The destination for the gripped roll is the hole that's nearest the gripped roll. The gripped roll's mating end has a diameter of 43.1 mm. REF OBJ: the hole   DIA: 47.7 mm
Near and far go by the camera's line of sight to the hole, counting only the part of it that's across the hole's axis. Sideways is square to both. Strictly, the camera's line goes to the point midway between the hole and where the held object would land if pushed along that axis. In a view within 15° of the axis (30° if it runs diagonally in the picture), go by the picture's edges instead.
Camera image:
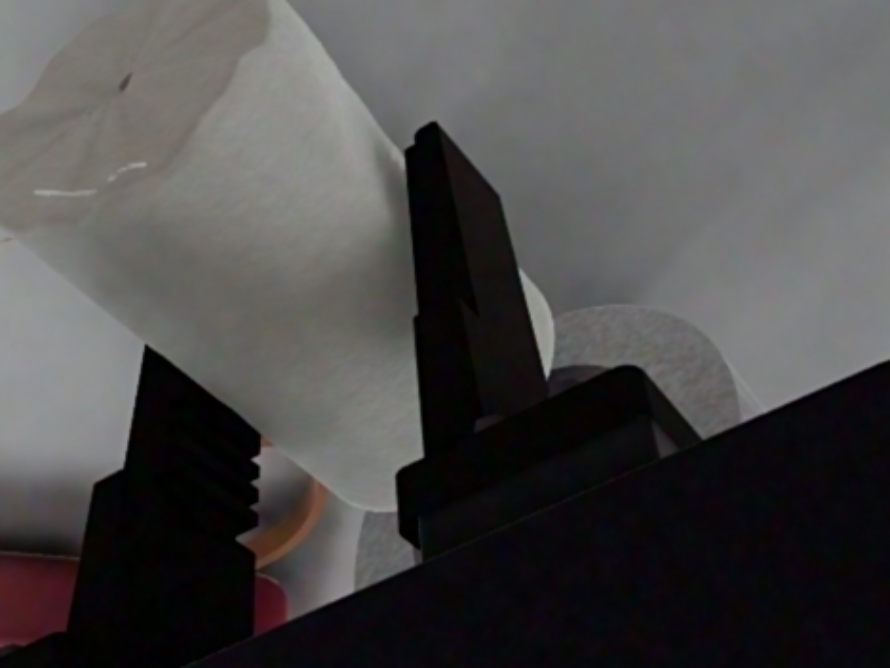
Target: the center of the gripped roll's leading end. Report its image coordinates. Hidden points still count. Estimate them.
(432, 387)
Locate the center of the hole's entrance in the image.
(529, 484)
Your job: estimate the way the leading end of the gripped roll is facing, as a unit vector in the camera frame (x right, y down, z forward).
[0.55, 0.55, 0.63]
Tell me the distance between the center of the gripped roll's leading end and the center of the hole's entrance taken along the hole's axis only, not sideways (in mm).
27.2
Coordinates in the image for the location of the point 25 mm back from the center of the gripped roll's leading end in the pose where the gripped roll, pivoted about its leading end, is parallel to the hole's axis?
(326, 284)
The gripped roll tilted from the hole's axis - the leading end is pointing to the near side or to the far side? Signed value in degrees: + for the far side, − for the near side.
5
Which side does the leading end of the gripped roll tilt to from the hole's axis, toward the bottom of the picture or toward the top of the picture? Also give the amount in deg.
0°
